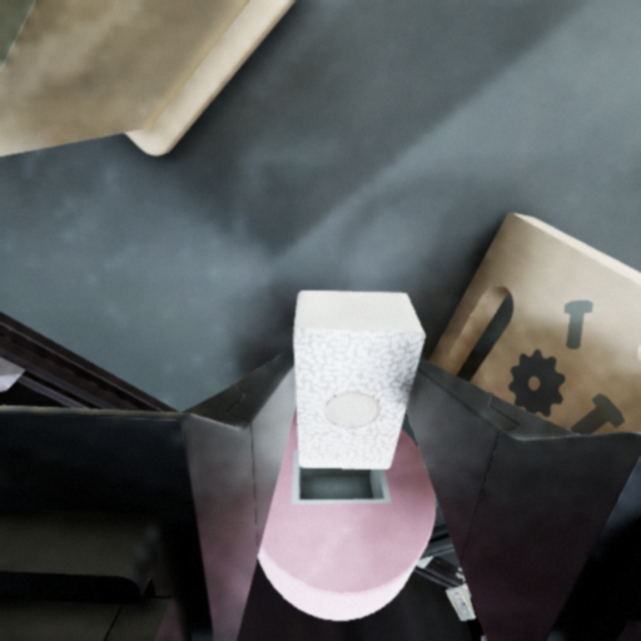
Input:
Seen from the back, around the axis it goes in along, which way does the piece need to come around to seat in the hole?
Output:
Counterclockwise
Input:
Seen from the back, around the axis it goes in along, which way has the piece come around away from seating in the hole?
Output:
Clockwise
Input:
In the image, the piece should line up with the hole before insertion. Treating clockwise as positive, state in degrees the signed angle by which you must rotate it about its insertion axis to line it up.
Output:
-2°
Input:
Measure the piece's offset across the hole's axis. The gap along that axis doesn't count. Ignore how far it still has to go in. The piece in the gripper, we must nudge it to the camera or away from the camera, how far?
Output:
To the camera, 2.3 mm.
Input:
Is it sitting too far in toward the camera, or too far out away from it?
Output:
Too far out away from it
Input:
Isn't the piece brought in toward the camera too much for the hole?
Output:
No
